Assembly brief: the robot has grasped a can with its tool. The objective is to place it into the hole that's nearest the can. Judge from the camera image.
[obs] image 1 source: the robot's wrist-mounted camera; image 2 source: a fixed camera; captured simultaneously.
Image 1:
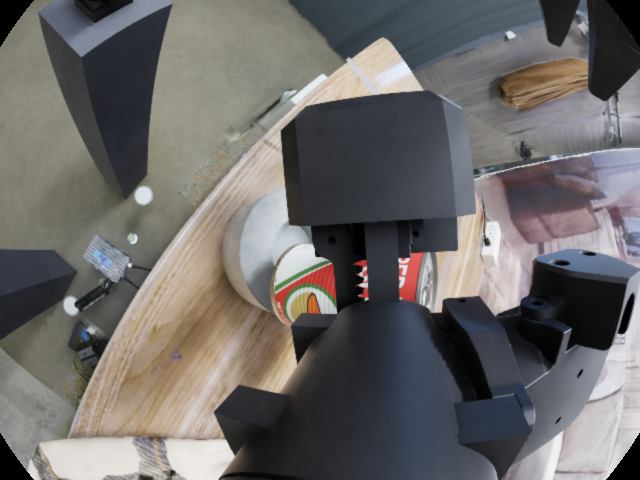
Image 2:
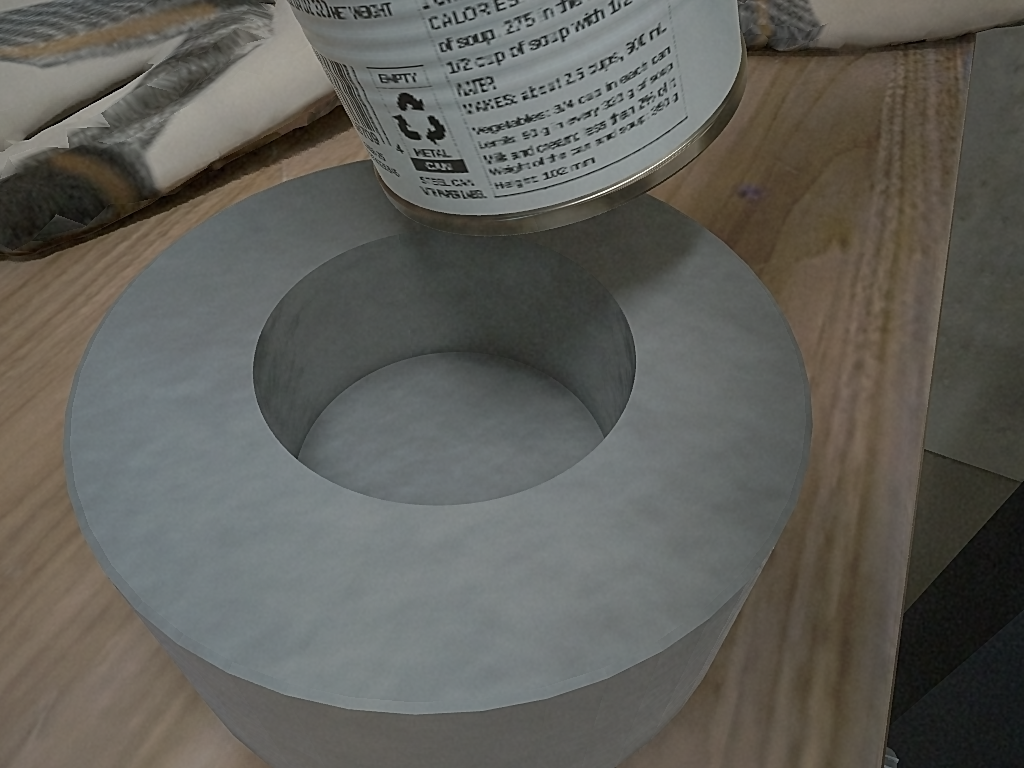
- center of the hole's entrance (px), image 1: (304, 252)
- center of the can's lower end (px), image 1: (299, 285)
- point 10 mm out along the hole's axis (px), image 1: (310, 252)
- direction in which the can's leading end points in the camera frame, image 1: [-0.83, -0.01, 0.56]
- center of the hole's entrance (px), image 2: (446, 344)
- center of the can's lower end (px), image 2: (552, 108)
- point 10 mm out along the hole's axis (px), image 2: (444, 303)
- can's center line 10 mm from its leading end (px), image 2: (536, 56)
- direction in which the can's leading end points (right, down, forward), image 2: [0.30, 0.61, 0.73]
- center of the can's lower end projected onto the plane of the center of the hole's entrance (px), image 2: (544, 238)
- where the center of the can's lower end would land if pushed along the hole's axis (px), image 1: (282, 281)

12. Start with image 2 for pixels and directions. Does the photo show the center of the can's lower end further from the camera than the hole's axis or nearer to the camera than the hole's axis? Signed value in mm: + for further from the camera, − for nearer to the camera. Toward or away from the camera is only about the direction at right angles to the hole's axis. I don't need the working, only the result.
30.8

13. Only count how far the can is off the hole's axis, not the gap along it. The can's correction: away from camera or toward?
Toward the camera.

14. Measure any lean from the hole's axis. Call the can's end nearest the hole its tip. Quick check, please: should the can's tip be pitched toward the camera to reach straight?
Yes

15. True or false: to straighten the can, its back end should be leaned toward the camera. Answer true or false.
false

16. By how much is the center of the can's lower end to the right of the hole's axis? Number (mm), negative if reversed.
18.5

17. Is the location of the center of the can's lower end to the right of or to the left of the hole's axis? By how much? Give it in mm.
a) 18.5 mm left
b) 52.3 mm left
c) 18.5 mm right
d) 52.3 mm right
c

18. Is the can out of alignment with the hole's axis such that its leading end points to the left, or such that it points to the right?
right

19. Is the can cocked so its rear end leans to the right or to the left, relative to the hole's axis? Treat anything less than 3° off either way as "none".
left

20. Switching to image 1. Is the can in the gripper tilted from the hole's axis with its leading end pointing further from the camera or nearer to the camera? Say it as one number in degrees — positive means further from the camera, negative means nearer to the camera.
-19

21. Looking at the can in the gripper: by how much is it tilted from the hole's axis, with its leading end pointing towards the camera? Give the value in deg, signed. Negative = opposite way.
19
